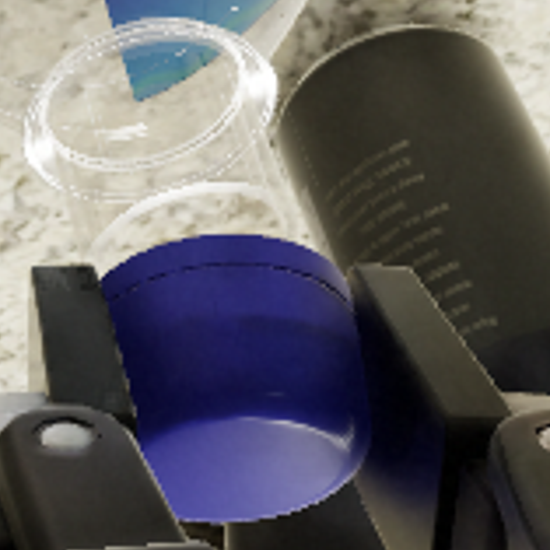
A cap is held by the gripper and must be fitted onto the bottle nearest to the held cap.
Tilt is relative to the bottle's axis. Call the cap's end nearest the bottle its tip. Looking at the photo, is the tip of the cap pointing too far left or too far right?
It's pointing too far right.
